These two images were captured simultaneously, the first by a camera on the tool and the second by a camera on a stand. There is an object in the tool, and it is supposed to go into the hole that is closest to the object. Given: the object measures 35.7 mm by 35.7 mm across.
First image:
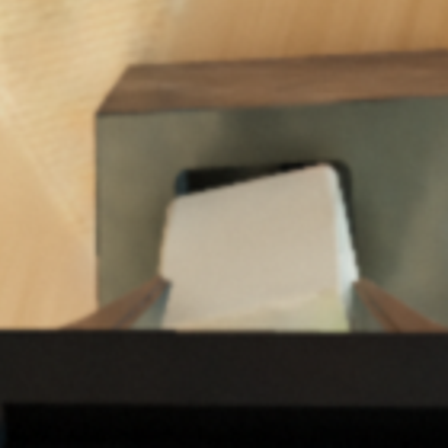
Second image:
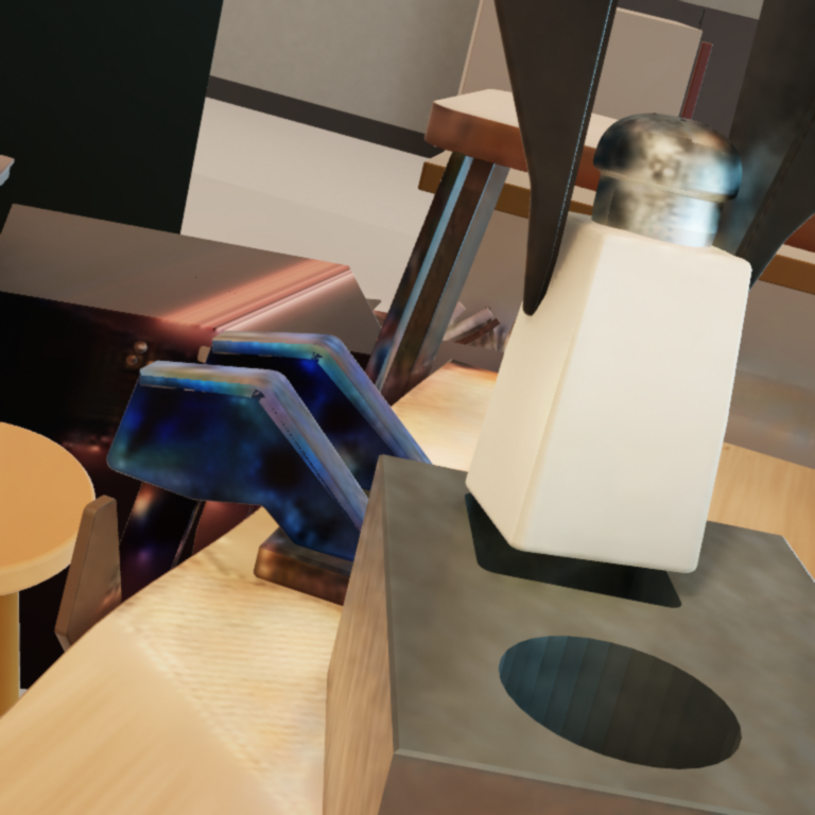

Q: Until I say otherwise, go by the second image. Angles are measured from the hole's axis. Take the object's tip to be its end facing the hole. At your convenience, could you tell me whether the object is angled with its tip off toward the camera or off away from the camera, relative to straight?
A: Toward
